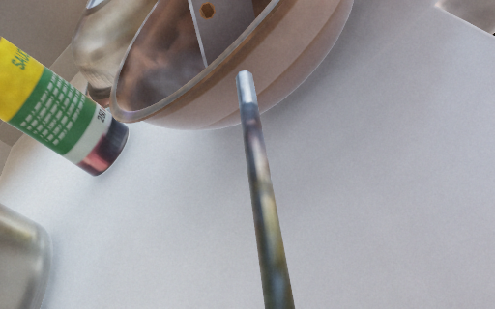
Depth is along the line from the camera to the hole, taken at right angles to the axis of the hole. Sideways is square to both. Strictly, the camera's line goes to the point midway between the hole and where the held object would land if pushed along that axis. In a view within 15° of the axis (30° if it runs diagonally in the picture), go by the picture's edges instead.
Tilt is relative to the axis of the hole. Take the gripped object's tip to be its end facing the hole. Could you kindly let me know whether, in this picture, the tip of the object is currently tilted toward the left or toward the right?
The tip is tilted toward the right.
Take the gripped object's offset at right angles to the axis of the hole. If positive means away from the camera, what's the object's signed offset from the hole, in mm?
-4 mm
